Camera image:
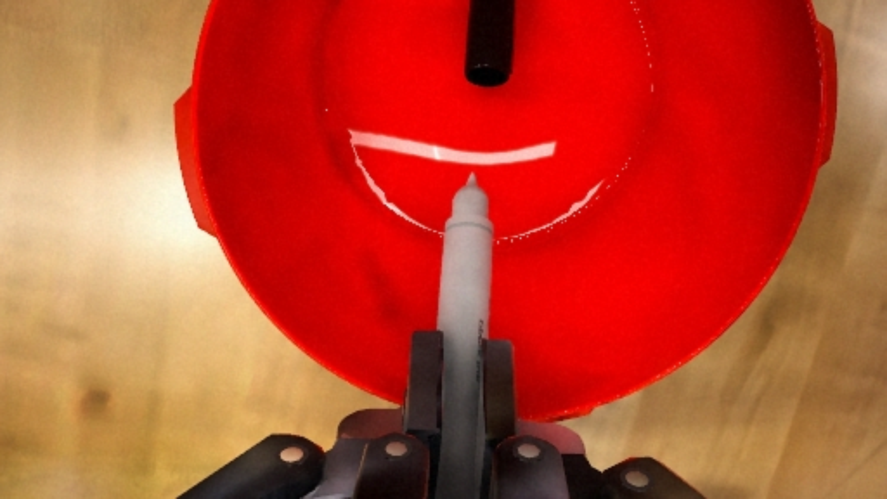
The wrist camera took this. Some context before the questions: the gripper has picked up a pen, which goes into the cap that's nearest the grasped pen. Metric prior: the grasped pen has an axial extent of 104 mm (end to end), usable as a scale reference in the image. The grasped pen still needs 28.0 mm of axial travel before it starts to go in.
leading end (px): [472, 173]
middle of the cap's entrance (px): [486, 77]
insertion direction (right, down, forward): [0.07, -0.95, 0.30]
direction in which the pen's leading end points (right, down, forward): [0.07, -0.88, 0.47]
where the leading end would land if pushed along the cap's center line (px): [479, 71]
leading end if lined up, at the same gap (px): [480, 177]
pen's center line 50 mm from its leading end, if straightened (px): [458, 374]

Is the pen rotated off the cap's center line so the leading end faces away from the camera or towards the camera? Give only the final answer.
away

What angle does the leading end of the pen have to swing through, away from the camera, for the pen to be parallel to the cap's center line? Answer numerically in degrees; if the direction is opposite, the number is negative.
-11

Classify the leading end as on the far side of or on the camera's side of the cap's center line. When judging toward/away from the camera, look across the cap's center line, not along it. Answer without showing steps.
camera's side

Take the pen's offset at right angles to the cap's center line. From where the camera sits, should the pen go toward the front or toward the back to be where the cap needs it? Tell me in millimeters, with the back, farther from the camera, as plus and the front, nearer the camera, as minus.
+3 mm
